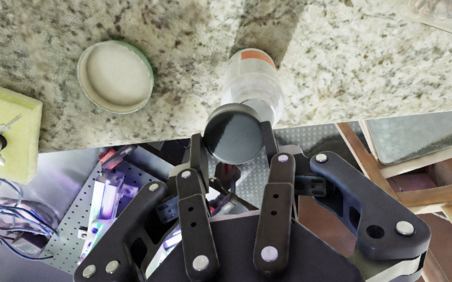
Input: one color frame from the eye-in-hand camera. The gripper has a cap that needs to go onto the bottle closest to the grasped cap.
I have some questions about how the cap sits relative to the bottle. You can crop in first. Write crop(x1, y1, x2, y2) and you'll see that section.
crop(110, 30, 270, 190)
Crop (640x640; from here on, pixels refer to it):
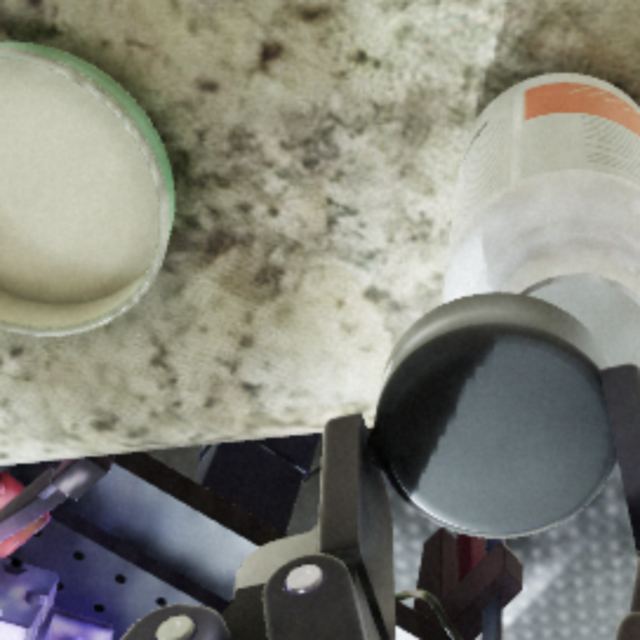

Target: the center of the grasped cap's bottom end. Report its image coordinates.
(497, 399)

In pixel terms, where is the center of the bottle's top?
(575, 355)

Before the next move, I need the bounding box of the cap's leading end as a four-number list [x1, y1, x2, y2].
[380, 290, 616, 497]

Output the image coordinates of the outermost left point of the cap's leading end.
(380, 402)

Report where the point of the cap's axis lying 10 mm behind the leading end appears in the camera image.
(497, 428)

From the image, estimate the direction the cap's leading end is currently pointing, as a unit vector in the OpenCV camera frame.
[0.03, -0.51, 0.86]

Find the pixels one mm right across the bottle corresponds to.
5.6

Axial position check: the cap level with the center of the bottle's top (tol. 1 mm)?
No

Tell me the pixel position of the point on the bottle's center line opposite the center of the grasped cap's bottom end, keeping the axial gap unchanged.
(578, 391)

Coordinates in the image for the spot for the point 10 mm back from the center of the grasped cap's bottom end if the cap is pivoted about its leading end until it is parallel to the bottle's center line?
(496, 428)

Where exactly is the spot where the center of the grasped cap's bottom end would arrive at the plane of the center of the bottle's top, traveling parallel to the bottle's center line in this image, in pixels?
(499, 362)

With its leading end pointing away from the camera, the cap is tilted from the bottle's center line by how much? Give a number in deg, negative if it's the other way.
0.0

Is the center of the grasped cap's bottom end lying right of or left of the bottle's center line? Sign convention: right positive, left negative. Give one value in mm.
-13.7

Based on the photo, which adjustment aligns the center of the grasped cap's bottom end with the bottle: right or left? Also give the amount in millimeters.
Right, 13.7 mm

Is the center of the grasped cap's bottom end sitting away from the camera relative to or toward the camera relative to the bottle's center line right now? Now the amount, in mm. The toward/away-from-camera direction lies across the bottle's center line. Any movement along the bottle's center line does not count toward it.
Away, 1.0 mm

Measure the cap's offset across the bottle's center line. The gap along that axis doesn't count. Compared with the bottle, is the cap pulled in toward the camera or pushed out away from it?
Pushed out
